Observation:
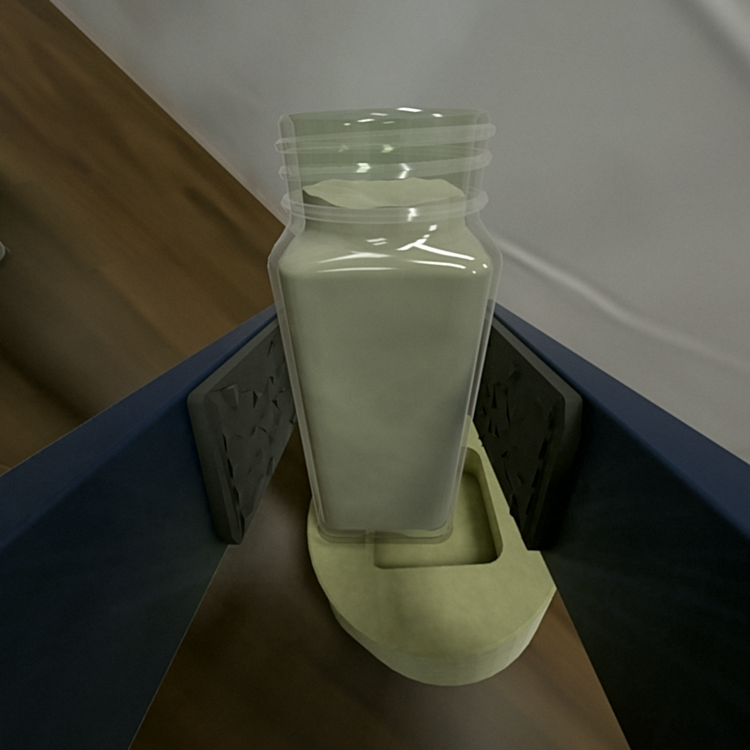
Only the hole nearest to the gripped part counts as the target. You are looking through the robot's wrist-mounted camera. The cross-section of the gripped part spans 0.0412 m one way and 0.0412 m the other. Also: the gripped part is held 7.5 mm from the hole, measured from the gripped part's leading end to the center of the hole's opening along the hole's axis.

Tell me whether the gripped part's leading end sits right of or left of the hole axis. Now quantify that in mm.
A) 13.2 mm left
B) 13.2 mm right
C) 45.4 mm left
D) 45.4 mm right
A

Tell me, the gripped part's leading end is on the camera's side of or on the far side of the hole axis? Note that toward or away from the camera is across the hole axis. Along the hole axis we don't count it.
Far side

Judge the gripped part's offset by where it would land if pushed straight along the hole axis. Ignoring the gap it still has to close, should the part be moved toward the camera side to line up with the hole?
Yes

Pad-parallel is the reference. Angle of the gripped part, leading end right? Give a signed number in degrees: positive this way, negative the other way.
0

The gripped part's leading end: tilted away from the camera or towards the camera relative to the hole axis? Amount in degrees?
Towards, 5°

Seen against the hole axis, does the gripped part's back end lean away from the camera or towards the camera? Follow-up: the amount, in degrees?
Away, 5°

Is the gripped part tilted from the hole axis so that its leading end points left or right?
Left

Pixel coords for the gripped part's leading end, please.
[384, 484]

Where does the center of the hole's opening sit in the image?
[427, 500]

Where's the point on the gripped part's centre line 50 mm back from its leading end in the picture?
[384, 359]

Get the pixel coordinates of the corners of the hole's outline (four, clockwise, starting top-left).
[368, 454], [477, 444], [508, 563], [364, 570]

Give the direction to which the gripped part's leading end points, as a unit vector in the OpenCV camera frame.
[0.02, 0.82, 0.57]

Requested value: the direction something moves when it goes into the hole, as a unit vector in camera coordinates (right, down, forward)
[0.17, 0.75, 0.64]

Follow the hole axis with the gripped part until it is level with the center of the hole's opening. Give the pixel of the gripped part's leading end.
[387, 496]
